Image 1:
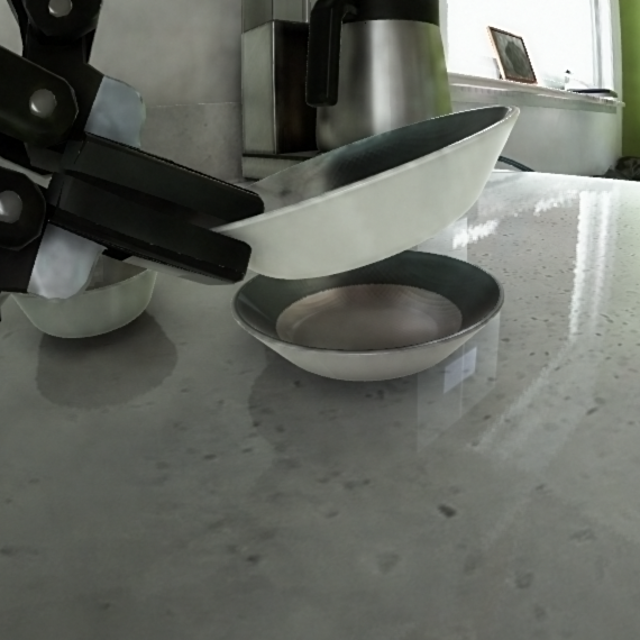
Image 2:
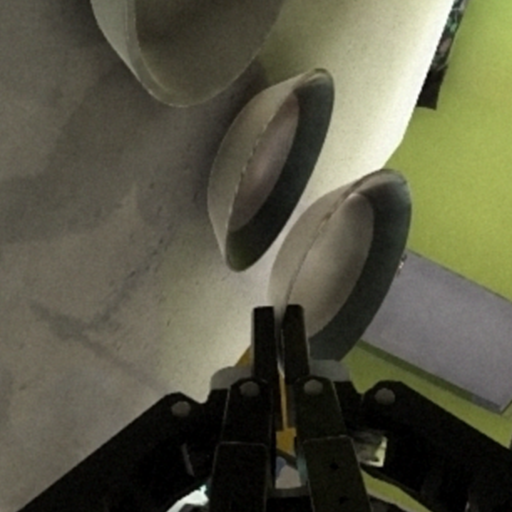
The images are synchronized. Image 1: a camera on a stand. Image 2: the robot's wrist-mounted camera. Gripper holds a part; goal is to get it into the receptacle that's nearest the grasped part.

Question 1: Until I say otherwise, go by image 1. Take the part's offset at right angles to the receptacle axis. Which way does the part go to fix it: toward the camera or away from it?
Away from the camera, 27.3 mm.
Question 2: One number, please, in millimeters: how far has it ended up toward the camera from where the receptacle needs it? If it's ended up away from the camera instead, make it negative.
+27.3 mm
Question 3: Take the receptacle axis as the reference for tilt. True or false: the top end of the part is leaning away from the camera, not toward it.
False
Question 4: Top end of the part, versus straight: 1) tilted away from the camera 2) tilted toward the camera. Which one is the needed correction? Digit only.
1
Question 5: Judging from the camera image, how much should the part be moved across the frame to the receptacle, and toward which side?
1.5 mm toward the left
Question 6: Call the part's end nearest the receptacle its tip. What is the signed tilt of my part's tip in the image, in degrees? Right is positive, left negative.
17°
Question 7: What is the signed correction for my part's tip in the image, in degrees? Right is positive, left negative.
-17°
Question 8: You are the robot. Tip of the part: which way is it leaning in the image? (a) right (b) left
a
